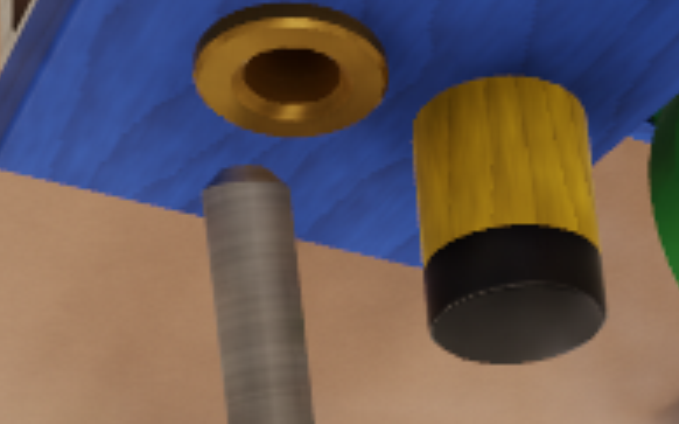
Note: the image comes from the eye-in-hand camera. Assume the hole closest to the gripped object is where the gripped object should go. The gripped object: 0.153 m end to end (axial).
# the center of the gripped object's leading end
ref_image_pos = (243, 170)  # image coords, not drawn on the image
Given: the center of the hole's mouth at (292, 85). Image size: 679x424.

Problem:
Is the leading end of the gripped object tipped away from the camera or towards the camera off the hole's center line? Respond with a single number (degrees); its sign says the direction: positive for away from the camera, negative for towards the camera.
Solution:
-20
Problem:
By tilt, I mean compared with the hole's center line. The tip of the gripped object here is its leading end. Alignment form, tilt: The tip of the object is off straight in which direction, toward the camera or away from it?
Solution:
The tip is off straight by 20° toward the camera.
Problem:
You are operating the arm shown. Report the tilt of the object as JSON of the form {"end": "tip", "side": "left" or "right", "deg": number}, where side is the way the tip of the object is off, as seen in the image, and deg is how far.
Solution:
{"end": "tip", "side": "left", "deg": 3}
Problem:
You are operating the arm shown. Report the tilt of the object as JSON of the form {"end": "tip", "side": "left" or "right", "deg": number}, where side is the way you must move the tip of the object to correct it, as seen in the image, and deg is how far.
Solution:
{"end": "tip", "side": "right", "deg": 3}
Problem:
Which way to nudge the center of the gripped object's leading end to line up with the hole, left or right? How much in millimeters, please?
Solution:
5 mm right
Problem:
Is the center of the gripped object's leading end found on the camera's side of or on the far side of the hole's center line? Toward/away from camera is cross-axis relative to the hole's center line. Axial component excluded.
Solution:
Far side
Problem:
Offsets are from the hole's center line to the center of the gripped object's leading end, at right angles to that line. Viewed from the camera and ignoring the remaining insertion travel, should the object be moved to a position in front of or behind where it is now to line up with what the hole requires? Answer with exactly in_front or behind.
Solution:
in_front
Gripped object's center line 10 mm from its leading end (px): (255, 282)
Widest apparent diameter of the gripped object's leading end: 82 px
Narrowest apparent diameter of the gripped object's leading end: 17 px
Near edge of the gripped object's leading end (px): (243, 161)
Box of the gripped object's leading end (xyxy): [202, 161, 284, 179]
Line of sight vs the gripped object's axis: 78°
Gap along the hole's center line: 5 mm
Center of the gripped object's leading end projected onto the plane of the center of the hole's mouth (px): (241, 126)
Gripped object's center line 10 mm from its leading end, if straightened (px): (248, 270)
